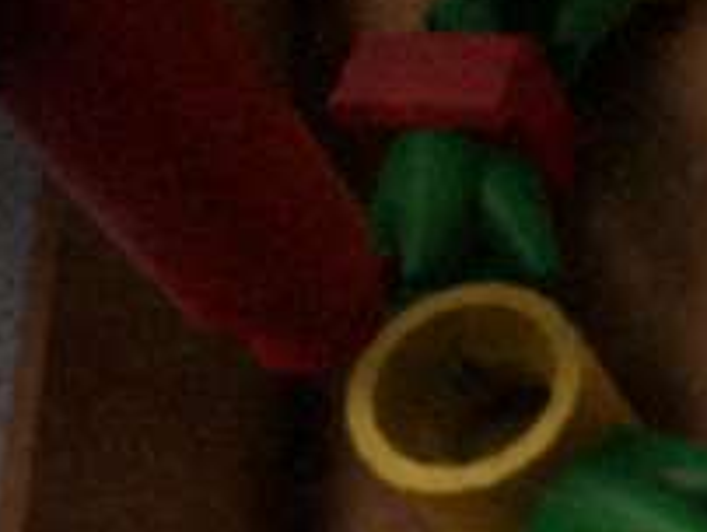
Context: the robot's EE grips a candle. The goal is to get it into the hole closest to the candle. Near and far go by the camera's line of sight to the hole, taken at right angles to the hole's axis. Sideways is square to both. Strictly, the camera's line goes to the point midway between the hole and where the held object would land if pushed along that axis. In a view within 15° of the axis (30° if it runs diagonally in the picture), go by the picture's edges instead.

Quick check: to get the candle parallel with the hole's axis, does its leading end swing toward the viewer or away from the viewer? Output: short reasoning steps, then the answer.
If it were straight, the candle would be seen about 39° from end-on
It's seen about 42° from end-on
Its top leans 42 - 39 = 3° away from the viewer, so its leading end points toward the viewer
So: away
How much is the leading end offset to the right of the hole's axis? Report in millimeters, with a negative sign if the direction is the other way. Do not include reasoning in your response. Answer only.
-5.4
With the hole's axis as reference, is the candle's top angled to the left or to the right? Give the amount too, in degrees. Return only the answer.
right, 6°
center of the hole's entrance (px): x=465, y=382
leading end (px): x=325, y=325
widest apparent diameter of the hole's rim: 194 px
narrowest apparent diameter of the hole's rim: 151 px
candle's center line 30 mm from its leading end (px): x=150, y=102
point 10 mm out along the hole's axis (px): x=424, y=338
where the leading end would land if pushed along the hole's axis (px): x=385, y=382
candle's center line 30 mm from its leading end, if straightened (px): x=122, y=134
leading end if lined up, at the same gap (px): x=412, y=325
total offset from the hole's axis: 8.2 mm
